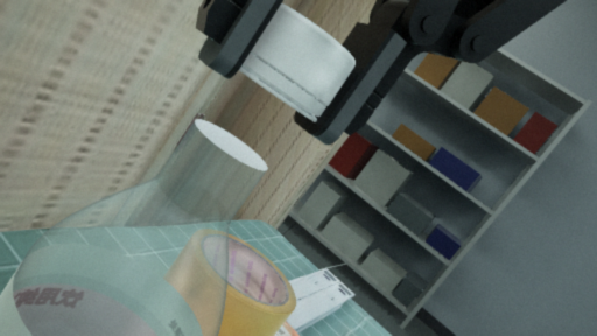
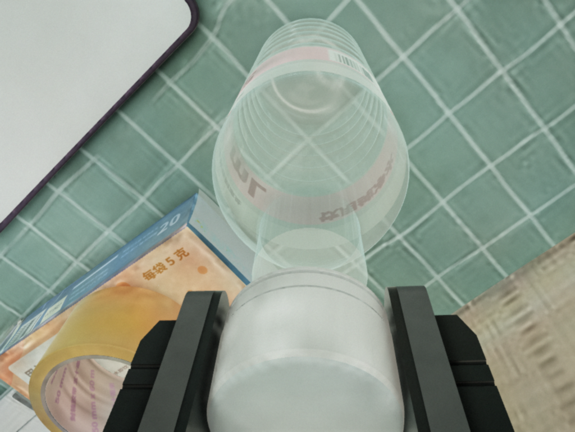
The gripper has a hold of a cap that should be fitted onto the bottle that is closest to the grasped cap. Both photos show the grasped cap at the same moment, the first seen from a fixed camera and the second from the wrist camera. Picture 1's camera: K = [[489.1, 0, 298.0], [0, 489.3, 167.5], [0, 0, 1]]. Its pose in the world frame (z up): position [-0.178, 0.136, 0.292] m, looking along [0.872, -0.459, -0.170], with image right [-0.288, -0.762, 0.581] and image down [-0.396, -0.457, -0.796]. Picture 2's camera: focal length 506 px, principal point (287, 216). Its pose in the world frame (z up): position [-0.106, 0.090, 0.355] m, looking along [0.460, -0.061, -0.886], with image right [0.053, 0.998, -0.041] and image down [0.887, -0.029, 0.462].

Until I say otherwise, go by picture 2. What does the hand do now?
Tilt the cap's rear end 3 degrees to the near side, pivoting on its leading end. Move the cap 1.6 mm to the far side. Then slide it straight on.
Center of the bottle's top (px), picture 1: (232, 144)
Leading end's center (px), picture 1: (272, 92)
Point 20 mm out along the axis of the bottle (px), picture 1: (270, 89)
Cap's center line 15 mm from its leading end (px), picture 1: (301, 49)
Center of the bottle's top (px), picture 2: (309, 278)
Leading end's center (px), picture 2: (306, 331)
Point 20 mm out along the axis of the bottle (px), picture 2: (309, 338)
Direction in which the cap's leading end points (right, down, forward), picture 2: [0.05, -0.51, 0.86]
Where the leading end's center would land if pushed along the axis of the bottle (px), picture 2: (307, 272)
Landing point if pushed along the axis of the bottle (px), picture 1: (234, 147)
